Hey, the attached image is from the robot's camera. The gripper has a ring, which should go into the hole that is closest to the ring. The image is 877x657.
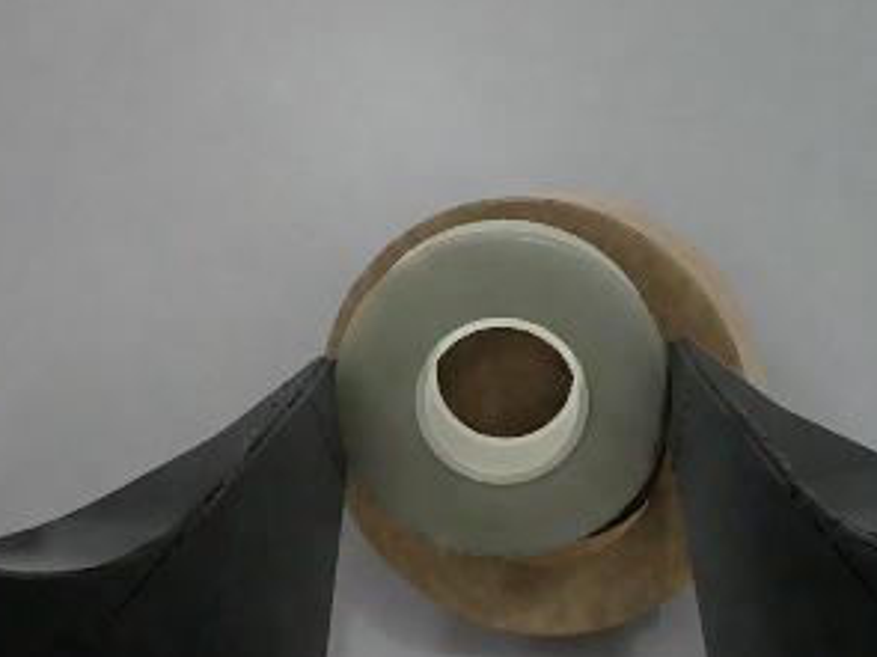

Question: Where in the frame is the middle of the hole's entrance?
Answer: (520, 427)
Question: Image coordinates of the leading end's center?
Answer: (505, 372)
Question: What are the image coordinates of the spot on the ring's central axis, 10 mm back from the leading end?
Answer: (503, 388)
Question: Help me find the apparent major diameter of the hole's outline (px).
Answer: 291
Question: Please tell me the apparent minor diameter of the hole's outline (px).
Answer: 268
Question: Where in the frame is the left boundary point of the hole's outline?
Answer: (387, 414)
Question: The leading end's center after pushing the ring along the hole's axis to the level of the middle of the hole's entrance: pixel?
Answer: (528, 357)
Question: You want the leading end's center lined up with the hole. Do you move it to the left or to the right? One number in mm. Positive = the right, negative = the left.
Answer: -1.3
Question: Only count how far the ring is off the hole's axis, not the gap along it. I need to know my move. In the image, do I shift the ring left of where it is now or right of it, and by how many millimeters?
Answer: Left of it, 1.3 mm
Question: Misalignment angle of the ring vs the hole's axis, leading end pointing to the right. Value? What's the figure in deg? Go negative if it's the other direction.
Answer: -17
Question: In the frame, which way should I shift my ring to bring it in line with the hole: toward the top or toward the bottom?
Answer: bottom
